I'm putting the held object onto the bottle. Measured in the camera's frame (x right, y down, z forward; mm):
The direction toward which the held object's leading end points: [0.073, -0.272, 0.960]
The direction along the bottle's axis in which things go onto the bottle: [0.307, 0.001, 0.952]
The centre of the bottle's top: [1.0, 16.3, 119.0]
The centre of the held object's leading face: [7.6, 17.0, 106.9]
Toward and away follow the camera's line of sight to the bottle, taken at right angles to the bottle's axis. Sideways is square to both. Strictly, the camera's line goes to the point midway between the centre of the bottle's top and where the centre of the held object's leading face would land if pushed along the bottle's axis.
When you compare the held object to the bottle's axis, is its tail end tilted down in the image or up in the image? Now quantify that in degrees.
down, 20°

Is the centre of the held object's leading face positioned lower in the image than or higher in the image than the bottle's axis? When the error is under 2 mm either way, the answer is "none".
lower

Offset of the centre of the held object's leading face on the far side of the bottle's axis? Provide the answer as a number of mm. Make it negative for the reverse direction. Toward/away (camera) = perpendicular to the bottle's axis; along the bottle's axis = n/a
-8.5

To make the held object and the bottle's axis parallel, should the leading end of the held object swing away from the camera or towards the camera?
towards
